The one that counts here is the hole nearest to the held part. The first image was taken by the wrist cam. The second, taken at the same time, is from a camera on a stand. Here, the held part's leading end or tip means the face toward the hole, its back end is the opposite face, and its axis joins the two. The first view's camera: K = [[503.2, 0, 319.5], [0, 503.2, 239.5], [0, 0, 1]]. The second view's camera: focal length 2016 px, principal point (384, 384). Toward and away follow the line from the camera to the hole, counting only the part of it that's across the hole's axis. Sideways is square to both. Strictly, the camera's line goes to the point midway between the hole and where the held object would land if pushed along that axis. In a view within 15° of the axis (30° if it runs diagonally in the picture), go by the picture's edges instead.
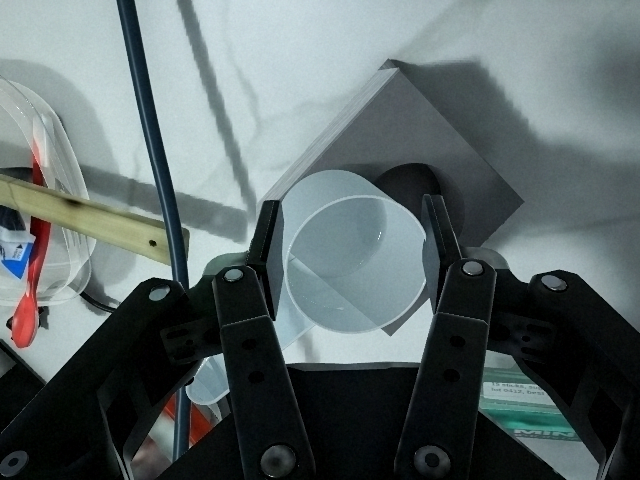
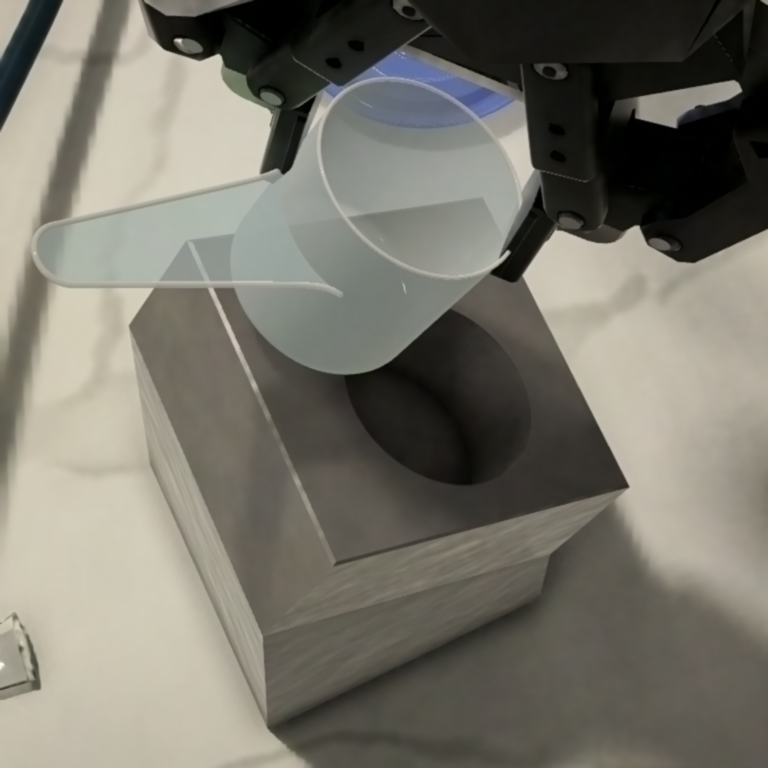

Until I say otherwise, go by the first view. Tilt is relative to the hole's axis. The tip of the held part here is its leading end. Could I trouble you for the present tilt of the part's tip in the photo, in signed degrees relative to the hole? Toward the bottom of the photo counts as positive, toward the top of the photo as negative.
-2°
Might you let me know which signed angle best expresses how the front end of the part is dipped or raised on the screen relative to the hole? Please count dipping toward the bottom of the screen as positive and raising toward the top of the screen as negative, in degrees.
-2°
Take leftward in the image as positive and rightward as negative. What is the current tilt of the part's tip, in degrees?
2°
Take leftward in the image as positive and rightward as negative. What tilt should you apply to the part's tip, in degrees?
-2°
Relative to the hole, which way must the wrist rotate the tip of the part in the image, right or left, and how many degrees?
Right, 2 degrees
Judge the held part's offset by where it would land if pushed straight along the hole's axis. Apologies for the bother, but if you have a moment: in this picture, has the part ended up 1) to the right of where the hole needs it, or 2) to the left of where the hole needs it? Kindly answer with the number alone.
2
